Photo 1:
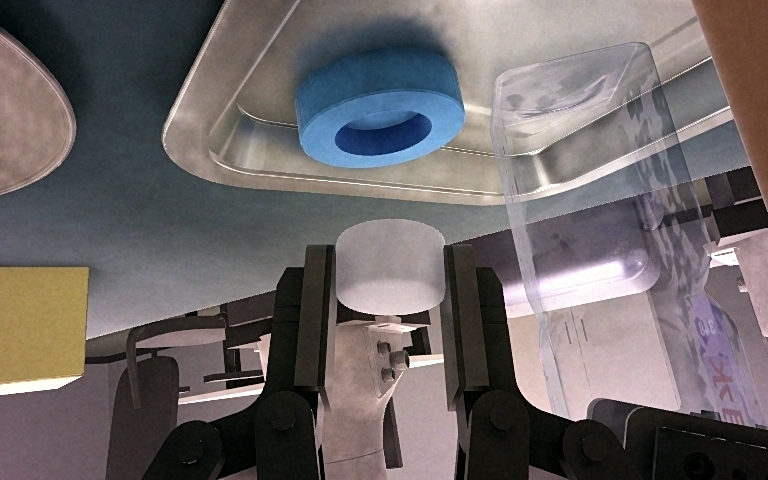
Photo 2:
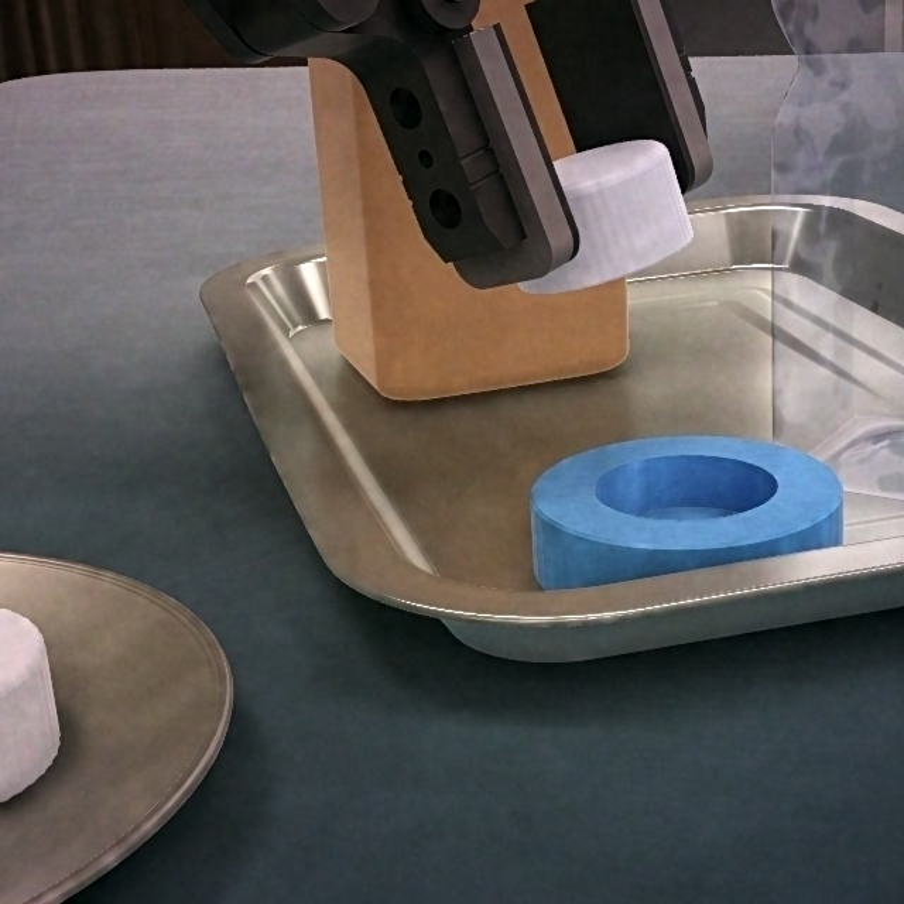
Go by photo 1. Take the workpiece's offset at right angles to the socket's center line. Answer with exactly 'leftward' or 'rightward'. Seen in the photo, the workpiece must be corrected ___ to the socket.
rightward

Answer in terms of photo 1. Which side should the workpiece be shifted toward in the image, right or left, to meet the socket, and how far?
Right, 3.1 mm

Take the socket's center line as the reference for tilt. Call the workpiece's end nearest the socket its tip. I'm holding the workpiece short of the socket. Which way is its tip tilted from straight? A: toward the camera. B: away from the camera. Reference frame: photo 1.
B

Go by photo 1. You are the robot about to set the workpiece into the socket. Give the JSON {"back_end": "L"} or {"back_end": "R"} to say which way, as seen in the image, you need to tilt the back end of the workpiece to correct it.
{"back_end": "R"}

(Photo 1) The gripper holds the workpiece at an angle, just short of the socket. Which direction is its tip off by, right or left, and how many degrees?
Right, 8 degrees

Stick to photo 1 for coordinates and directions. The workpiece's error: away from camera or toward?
Toward the camera.

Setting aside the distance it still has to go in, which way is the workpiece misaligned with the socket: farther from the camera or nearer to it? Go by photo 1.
Nearer

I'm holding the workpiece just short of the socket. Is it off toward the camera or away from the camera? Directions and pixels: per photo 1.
It's off toward the camera.
